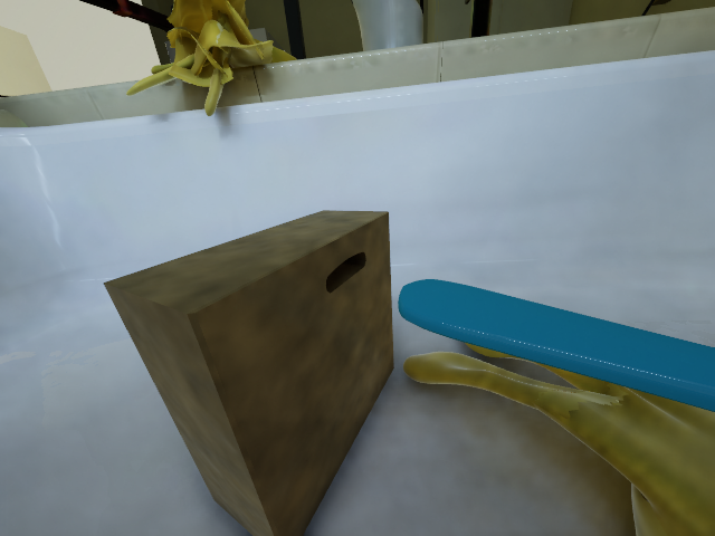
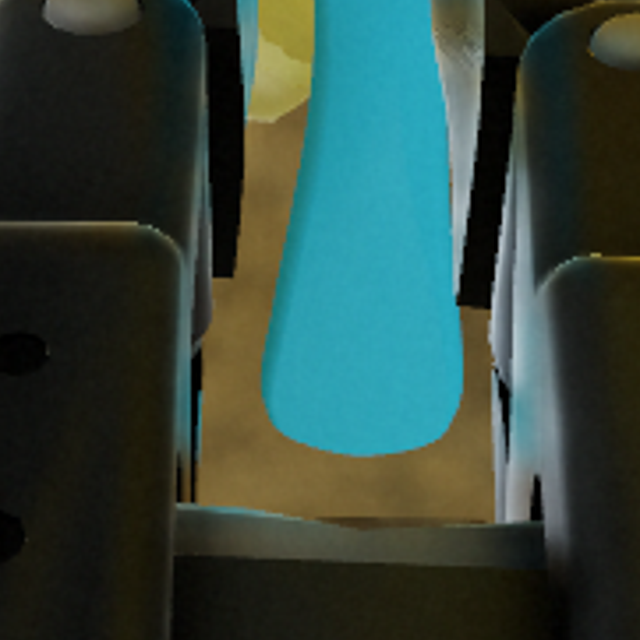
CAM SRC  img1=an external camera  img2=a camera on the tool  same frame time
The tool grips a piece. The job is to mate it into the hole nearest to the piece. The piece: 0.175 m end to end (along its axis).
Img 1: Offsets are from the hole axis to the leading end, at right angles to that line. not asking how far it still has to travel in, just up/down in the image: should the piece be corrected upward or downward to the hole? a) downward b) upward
b
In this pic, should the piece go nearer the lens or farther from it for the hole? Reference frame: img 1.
Nearer
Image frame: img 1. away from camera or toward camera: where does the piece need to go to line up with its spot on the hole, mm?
toward camera, 6.3 mm
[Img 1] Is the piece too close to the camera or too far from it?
Too far
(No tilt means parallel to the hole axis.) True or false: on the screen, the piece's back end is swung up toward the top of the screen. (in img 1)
False
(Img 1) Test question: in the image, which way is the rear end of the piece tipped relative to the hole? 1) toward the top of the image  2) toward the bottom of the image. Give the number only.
2
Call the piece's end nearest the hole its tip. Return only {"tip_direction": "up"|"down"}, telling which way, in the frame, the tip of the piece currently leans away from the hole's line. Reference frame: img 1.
{"tip_direction": "up"}
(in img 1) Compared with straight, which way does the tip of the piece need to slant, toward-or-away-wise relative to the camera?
Toward the camera
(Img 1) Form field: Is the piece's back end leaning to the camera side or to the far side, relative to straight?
The back end leans 7° to the camera side.
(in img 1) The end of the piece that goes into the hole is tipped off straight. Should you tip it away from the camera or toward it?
toward
